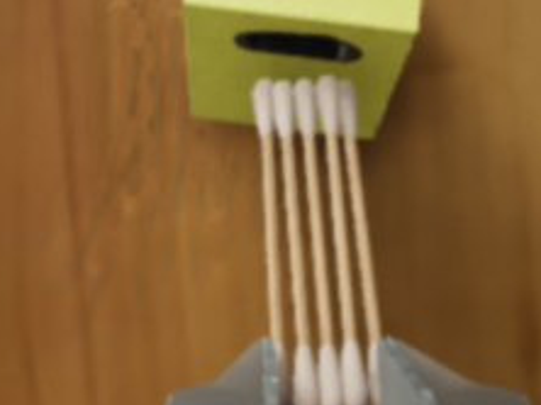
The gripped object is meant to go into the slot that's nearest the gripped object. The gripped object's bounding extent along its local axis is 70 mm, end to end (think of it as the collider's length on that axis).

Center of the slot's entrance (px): (298, 44)
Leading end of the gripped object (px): (303, 78)
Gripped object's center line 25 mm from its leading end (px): (312, 187)
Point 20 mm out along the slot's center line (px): (287, 135)
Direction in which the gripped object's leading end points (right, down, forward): [-0.03, -0.92, 0.39]
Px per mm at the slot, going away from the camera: 2.9
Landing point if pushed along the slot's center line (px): (306, 49)
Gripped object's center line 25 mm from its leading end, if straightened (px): (289, 195)

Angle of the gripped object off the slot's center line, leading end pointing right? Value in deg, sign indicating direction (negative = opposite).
-9.3

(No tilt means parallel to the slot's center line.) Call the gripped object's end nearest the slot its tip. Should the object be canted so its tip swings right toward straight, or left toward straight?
Right

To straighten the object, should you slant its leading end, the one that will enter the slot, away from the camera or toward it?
toward

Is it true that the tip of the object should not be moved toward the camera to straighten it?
No

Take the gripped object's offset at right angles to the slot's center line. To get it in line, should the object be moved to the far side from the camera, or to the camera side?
To the camera side, 1 mm.
